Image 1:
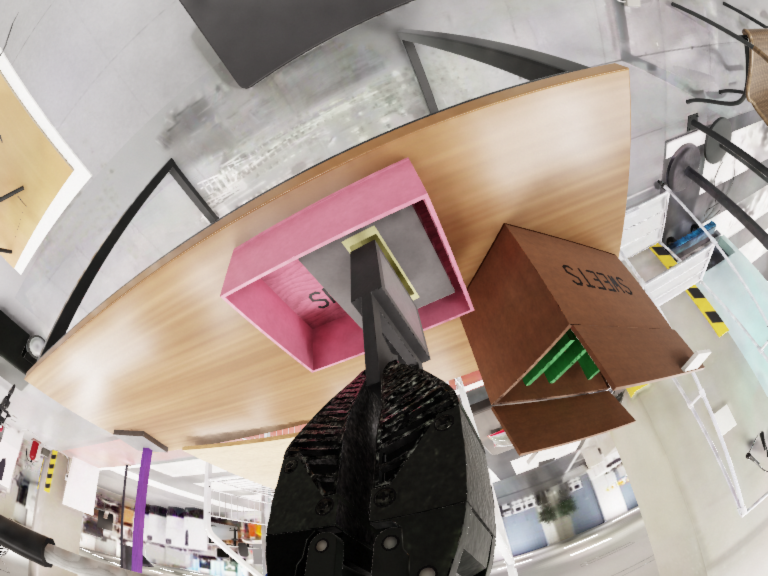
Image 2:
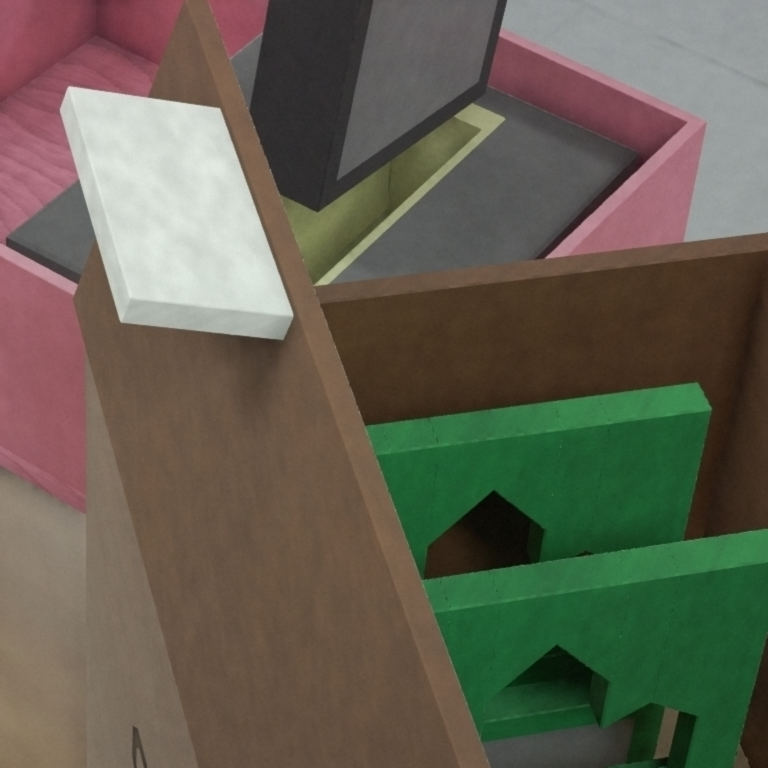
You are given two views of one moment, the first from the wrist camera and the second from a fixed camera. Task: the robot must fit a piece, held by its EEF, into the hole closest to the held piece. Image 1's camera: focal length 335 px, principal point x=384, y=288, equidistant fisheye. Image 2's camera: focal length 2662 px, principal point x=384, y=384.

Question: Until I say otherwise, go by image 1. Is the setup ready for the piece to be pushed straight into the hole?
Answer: No. Swing the piece's back end 9 degrees away from the camera, pivoting on its leading end. Move the piece 0.33 cm away from the camera. Then guide it straight in.

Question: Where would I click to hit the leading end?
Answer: x=385, y=281

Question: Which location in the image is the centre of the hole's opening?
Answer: x=384, y=272

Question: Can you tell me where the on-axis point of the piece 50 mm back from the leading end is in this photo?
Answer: x=394, y=331

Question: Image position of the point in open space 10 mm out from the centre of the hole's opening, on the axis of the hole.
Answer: x=386, y=281

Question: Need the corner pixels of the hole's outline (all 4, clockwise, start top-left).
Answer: x=348, y=247, x=376, y=233, x=414, y=293, x=391, y=304

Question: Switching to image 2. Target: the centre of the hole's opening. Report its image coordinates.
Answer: x=349, y=191

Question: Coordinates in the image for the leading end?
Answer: x=366, y=132

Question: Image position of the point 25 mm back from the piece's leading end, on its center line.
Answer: x=389, y=19

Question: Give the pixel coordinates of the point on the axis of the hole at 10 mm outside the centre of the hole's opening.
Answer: x=353, y=150

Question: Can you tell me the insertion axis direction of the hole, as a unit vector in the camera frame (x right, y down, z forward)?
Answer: [-0.07, 0.73, 0.68]

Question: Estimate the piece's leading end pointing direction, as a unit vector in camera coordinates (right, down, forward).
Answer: [-0.18, 0.80, 0.57]

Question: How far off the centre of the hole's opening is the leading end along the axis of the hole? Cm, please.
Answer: 1.27 cm

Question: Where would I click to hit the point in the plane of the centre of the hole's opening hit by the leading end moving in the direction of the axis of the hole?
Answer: x=361, y=184

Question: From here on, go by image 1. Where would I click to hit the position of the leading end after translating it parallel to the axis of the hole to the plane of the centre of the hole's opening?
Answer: x=383, y=269
